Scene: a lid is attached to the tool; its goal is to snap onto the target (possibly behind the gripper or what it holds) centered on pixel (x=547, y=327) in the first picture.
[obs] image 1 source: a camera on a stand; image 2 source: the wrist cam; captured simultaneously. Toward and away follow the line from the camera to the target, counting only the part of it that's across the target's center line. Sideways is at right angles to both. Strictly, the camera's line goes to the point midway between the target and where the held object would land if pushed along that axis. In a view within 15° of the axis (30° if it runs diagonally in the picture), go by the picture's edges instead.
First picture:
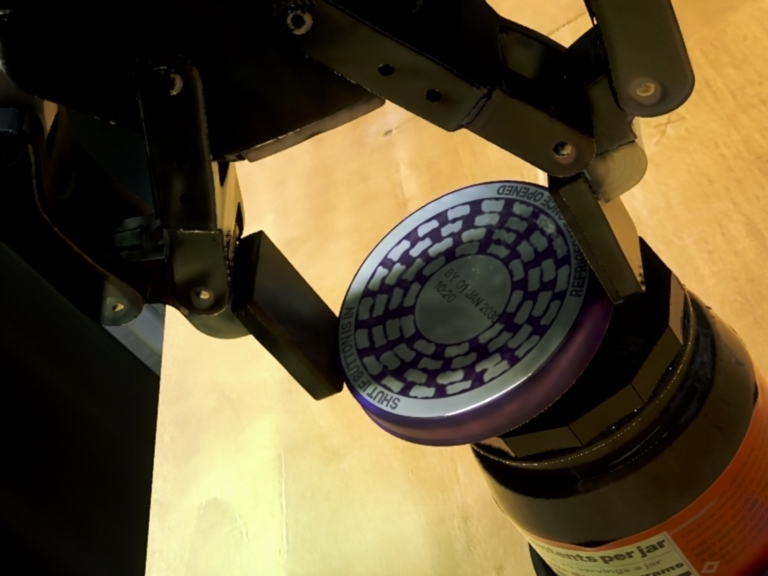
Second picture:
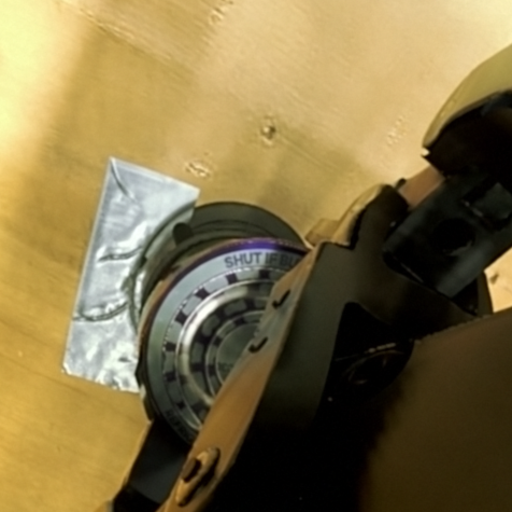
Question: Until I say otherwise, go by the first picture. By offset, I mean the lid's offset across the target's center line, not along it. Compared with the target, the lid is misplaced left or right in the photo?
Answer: Left
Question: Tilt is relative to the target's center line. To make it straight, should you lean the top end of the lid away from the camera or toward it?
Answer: away
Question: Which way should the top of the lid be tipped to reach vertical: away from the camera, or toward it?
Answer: away
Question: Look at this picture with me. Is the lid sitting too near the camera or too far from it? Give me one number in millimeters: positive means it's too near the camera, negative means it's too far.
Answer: -6.2 mm
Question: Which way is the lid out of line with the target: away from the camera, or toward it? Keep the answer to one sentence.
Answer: It is out of line away from the camera.
